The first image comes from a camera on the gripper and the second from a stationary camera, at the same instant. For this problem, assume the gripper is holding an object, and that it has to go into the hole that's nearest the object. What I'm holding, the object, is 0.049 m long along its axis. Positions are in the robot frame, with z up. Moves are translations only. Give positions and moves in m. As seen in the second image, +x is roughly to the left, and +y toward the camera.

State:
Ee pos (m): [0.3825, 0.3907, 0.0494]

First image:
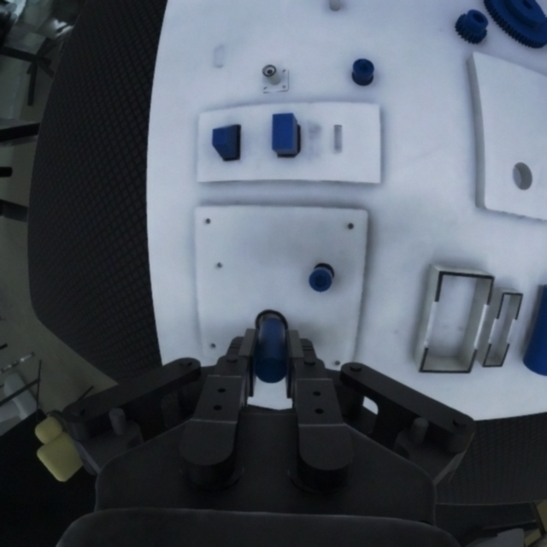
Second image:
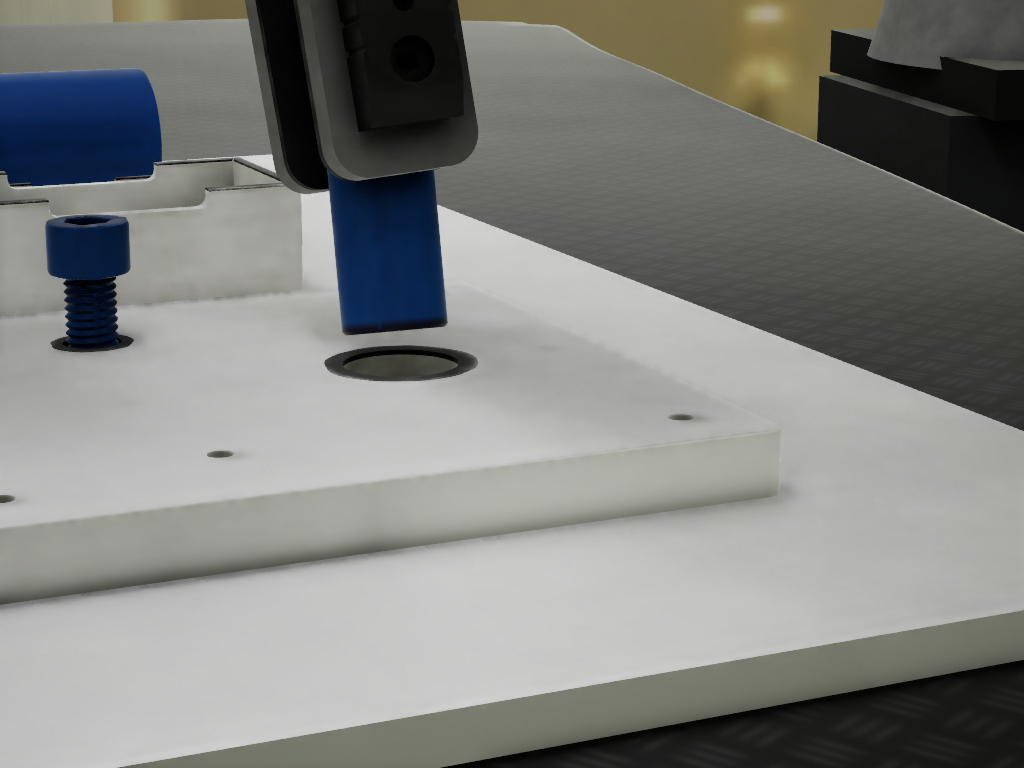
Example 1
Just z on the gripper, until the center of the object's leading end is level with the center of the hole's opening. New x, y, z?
[0.3825, 0.3907, 0.0450]
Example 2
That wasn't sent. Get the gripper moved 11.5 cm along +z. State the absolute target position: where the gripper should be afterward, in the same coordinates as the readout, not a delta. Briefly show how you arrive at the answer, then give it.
Now at [0.3825, 0.3907, 0.0494]
Move by [0.0000, 0.0000, 0.1150]
x: 0.3825 + 0.0000 = 0.3825
y: 0.3907 + 0.0000 = 0.3907
z: 0.0494 + 0.1150 = 0.1644
Final answer: [0.3825, 0.3907, 0.1644]
